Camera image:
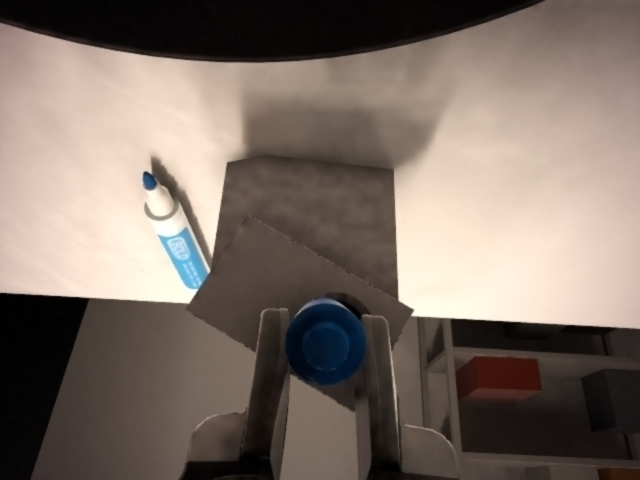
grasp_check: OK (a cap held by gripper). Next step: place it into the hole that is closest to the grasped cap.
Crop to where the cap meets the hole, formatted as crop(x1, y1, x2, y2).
crop(250, 260, 410, 420)
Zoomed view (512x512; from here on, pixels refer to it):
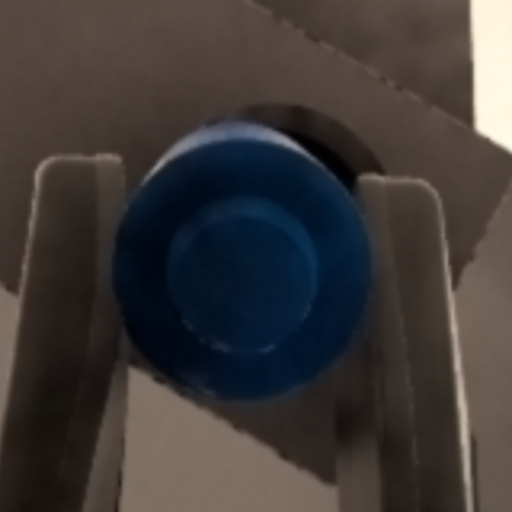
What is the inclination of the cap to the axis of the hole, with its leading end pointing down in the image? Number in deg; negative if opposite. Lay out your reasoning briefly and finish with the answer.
Leading end at x=236, y=217
20 mm back along its center line: x=240, y=261
If it were straight, that would be at x=243, y=194
The difference has a component of 66.5 px down in the image
At about 13.56 px/mm, that's 66.5 / 13.56 = 4.9 mm
Its tail end leans asin(4.9 / 20) = 14° that way, so its leading end points up in the image
Answer: -14
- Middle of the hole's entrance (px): x=275, y=224
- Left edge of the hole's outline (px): x=153, y=224
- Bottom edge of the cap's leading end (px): x=235, y=313
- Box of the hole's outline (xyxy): [153, 103, 397, 351]
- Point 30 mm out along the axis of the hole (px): x=295, y=192
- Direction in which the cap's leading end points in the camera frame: [-0.01, 0.01, 1.00]
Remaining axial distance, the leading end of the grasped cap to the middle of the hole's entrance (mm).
Can't tell exactly from nearly end-on: roughly 11 to 27 mm. A look from the side would help.
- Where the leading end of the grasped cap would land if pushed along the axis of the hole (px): x=232, y=231
